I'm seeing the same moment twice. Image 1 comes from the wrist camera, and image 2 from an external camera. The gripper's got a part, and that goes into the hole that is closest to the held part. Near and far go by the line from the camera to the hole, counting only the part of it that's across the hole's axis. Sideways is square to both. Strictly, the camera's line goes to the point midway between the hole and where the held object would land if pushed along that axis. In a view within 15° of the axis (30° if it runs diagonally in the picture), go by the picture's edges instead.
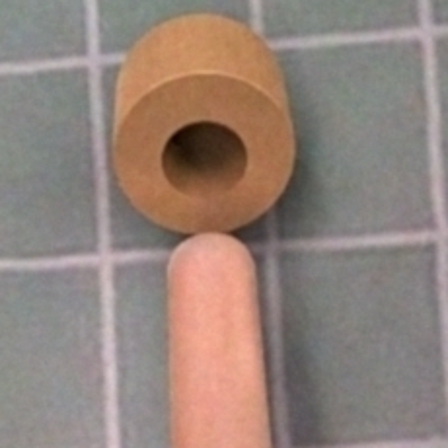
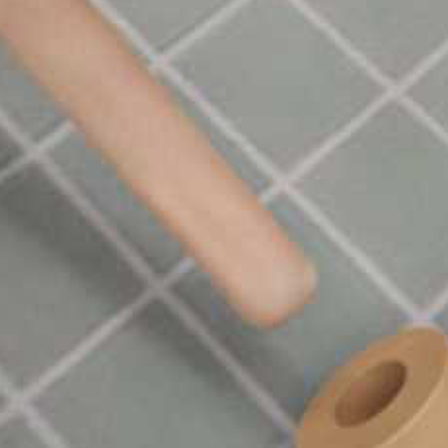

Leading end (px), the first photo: (210, 254)

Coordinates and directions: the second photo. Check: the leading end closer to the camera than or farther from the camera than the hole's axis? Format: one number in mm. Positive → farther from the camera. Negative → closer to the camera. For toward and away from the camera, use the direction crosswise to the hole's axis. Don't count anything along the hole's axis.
5.7

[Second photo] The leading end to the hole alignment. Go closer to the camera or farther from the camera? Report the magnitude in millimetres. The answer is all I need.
Closer, 5.7 mm
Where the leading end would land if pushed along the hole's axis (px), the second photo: (357, 384)
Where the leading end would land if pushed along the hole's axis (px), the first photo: (205, 187)

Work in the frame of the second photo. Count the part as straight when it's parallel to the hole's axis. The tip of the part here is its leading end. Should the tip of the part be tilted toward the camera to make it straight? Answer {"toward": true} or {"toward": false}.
{"toward": false}

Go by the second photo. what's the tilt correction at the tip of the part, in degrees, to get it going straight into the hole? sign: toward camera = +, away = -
-6°

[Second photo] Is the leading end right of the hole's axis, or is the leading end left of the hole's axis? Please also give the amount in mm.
Left, 0.7 mm
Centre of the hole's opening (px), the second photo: (369, 393)
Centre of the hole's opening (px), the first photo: (204, 161)
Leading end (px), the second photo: (293, 308)
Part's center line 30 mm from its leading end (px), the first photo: (218, 393)
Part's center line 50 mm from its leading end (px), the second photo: (100, 85)
